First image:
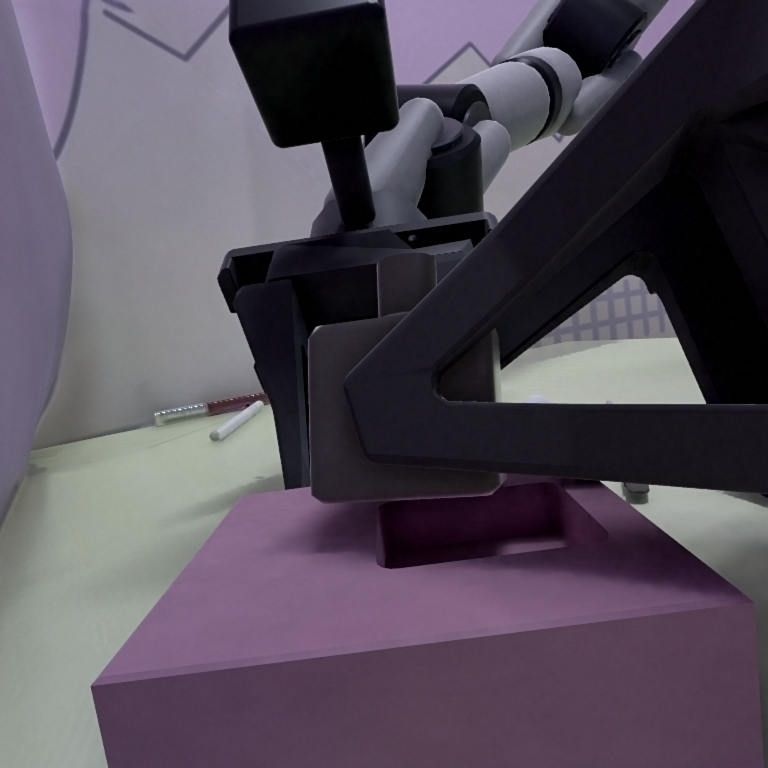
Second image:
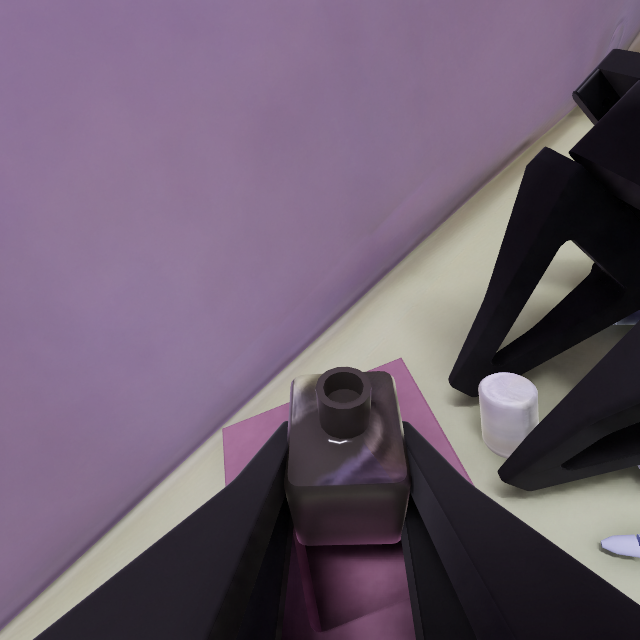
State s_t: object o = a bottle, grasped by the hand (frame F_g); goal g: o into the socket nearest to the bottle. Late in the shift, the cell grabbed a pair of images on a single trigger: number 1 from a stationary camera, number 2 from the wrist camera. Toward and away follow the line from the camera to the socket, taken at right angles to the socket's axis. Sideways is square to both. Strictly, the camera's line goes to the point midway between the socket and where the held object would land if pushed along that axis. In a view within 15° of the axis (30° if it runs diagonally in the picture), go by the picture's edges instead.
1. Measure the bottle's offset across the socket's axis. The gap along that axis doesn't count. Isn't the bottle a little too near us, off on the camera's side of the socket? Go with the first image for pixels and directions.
No
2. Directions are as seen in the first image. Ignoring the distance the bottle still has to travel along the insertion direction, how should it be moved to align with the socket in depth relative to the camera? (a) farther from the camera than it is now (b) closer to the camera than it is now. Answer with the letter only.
b
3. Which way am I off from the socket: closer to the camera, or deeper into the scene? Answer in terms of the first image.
Deeper into the scene.
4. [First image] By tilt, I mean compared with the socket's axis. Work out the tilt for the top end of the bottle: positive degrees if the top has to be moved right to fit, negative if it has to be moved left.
-3°
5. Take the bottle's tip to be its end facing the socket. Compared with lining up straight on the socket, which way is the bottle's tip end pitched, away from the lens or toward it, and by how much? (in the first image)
Toward the lens, 15°
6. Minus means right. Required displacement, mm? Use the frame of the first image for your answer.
-10.5 mm
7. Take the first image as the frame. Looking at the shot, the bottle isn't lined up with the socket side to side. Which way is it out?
Left
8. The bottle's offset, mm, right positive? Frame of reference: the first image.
-10.5 mm
